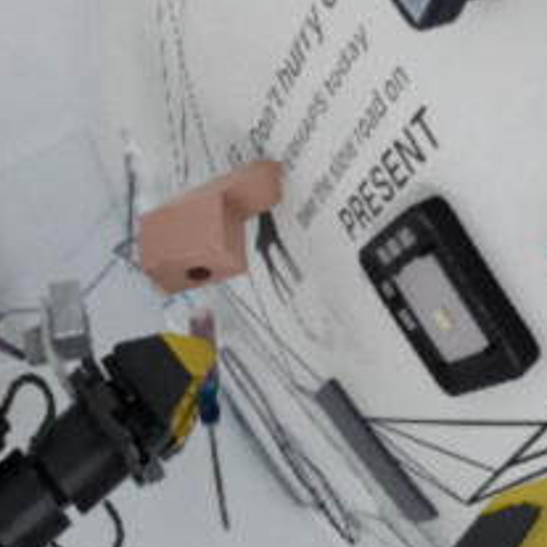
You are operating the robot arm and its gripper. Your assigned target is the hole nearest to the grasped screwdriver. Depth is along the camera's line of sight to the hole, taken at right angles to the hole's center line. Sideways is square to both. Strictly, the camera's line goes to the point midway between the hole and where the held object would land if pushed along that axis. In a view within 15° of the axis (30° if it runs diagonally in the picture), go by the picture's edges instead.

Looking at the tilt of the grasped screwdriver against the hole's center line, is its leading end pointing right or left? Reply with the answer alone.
right
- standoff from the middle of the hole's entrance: 30.5 mm

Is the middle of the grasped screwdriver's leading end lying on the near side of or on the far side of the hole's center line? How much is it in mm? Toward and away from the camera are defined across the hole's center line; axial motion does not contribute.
Unclear from this view: somewhere between 13.0 mm to the near side and 4.0 mm to the far side. I'd look again from closer, or from another side.
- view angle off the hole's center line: 62 degrees
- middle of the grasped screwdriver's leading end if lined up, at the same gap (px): (202, 313)
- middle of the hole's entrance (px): (199, 273)
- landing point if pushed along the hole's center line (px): (198, 270)
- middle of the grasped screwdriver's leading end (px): (201, 310)
